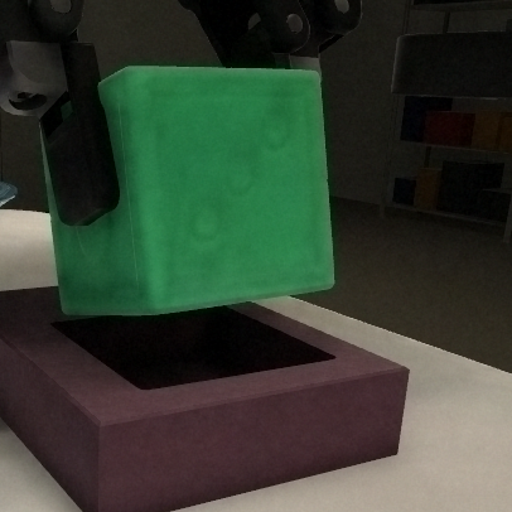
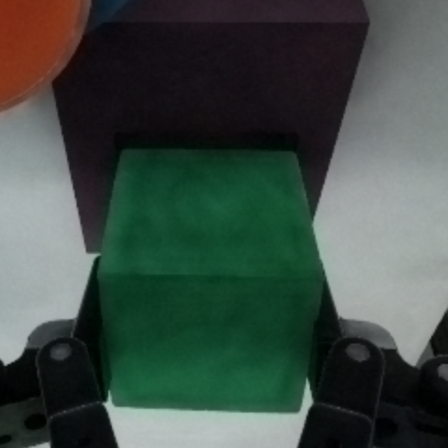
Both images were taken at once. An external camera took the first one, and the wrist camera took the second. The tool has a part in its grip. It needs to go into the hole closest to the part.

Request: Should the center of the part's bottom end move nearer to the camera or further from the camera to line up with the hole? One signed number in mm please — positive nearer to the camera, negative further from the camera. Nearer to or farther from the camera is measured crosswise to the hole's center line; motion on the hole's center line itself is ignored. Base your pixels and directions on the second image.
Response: 0

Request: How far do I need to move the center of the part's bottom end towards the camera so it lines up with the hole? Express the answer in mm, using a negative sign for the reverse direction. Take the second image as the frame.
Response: 0

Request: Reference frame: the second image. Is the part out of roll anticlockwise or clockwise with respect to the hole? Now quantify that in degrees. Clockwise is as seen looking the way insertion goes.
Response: 1° anticlockwise

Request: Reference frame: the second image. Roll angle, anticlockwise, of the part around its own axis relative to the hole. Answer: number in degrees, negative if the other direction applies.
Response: 1

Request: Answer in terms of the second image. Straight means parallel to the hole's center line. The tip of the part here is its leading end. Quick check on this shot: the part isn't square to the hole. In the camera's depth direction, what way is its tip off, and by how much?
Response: Away from the camera, 15°

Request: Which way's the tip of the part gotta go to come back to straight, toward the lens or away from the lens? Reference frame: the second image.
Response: Toward

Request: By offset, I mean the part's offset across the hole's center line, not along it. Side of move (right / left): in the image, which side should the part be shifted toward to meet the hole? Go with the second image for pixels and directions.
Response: Left

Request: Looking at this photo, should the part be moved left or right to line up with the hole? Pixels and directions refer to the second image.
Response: It should be moved left.
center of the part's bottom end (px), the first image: (192, 302)
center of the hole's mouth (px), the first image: (187, 339)
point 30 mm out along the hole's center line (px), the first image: (192, 227)
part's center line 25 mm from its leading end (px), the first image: (181, 207)
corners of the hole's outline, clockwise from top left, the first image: (47, 322), (219, 303), (341, 358), (141, 391)
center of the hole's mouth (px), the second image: (203, 190)
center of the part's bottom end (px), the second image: (206, 215)
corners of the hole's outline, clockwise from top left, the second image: (112, 131), (300, 132), (277, 239), (124, 237)
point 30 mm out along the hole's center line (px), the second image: (205, 267)
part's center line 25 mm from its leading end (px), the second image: (206, 270)
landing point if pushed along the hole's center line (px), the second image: (205, 191)
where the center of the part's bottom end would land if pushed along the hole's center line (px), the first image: (190, 339)
